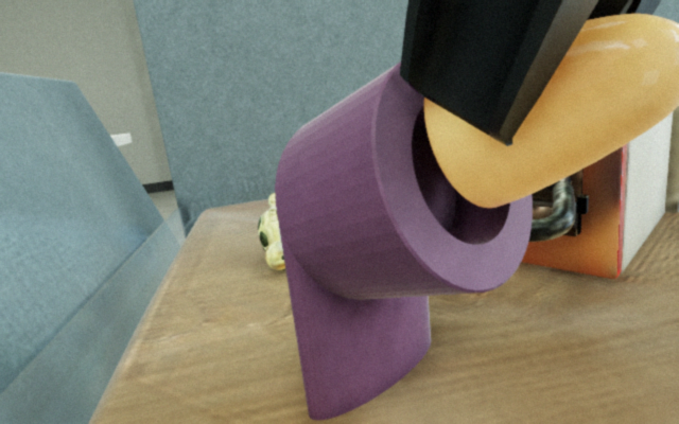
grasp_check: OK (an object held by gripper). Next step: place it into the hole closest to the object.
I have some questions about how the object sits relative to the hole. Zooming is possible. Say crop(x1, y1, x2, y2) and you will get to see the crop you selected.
crop(299, 0, 679, 380)
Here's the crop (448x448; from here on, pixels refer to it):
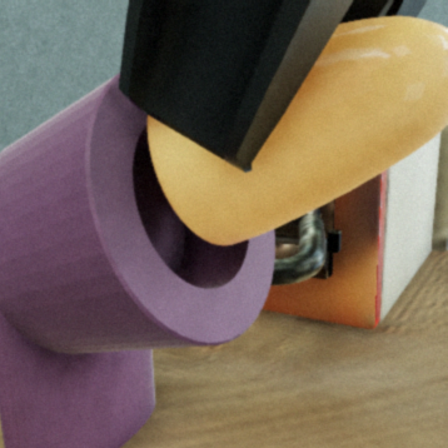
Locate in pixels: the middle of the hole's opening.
(196, 198)
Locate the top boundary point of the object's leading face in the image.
(171, 78)
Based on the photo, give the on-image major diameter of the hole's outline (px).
182 px
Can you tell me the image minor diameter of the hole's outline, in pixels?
107 px
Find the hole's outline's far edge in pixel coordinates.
(240, 180)
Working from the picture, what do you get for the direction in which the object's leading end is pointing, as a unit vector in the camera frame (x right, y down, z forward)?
[-0.62, 0.20, 0.76]
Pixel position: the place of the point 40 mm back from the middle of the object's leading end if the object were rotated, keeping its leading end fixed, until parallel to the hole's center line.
(426, 70)
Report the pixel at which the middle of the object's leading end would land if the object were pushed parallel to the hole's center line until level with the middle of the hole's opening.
(193, 163)
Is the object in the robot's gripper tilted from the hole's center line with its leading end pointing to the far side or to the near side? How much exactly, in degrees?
near side, 1.7°
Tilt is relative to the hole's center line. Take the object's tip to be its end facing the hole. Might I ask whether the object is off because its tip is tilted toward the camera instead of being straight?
Yes
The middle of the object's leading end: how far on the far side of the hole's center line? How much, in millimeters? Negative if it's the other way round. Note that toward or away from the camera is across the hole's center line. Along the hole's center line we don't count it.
+3.0
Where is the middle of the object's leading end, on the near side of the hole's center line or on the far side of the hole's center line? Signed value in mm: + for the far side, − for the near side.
+3.0
